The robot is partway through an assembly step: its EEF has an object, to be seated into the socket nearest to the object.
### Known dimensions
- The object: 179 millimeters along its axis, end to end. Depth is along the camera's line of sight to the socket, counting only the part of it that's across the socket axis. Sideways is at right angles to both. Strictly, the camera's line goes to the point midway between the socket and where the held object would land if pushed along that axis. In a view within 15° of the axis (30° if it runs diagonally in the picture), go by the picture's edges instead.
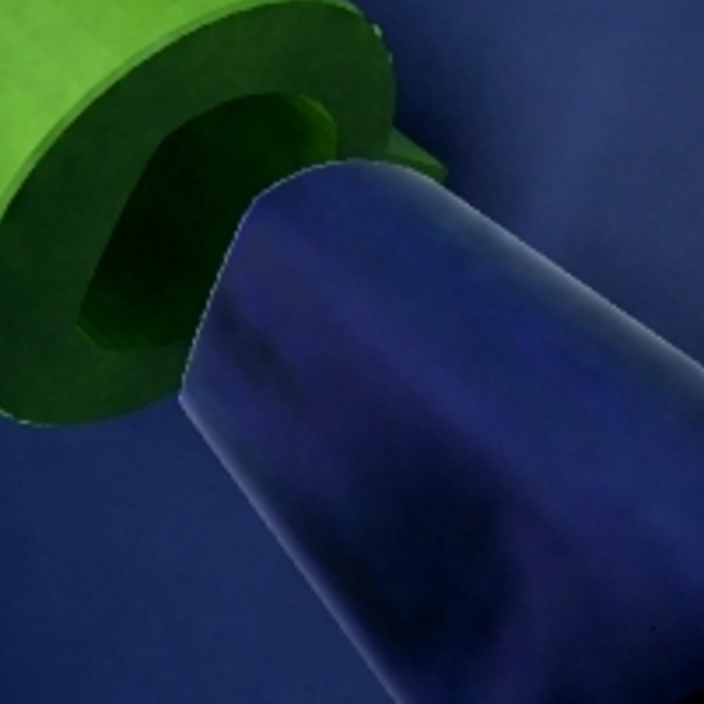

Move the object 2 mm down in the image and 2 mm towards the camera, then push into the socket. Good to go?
No. Tilt the object's tail end 19° away from the camera, pivoting on its leading end. Then make that move, and slide it straight in.
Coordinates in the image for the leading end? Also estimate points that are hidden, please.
[322, 300]
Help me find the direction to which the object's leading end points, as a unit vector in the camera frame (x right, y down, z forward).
[-0.61, -0.43, 0.66]
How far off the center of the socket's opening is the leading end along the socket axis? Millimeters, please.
14 mm
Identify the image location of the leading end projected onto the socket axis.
[305, 308]
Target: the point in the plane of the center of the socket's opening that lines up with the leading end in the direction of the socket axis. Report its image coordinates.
[234, 220]
